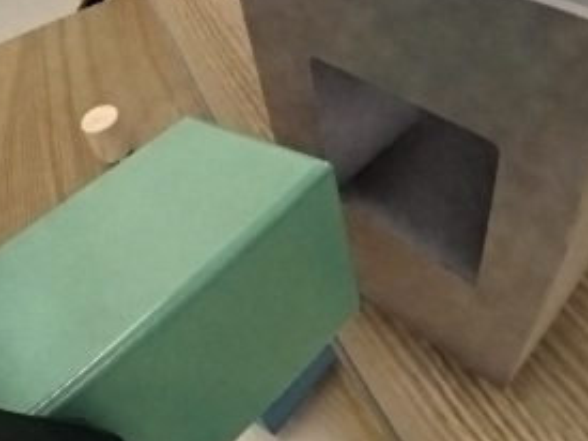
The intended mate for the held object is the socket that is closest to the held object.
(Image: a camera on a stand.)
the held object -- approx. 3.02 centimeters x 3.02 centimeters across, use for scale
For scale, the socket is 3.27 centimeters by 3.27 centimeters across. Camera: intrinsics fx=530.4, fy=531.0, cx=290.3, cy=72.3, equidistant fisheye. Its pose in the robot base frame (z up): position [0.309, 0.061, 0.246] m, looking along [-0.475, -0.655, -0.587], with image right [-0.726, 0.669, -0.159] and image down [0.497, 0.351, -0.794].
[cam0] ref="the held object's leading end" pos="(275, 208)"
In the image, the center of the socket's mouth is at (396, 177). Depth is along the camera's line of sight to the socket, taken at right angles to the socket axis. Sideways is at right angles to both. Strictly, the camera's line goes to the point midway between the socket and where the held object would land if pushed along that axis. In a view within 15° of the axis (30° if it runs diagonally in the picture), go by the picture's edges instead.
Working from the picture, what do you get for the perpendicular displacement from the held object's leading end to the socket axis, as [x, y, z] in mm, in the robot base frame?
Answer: [0.0, 13.1, 4.1]

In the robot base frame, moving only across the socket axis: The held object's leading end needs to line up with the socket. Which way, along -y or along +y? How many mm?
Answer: +y, 13.1 mm

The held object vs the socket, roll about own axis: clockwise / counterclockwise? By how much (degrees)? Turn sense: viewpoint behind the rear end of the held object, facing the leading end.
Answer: Counterclockwise, 8 degrees

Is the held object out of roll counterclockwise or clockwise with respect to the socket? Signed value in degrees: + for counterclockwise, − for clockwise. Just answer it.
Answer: 8

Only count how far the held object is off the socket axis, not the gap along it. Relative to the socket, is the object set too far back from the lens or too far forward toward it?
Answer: Too far back from the lens, 10.6 mm.

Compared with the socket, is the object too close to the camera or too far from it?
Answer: Too far

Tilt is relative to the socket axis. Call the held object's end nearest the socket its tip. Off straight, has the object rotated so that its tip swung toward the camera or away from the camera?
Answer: Away from the camera

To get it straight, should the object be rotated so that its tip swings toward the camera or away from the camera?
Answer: Toward the camera

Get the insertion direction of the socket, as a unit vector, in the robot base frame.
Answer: [-1.00, 0.00, 0.00]

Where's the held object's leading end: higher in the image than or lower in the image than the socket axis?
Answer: Higher

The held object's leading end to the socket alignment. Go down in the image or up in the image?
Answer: Down
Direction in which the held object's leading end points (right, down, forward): [0.64, -0.46, 0.61]
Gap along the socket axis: 14.3 mm
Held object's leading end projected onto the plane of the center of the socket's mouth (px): (337, 157)
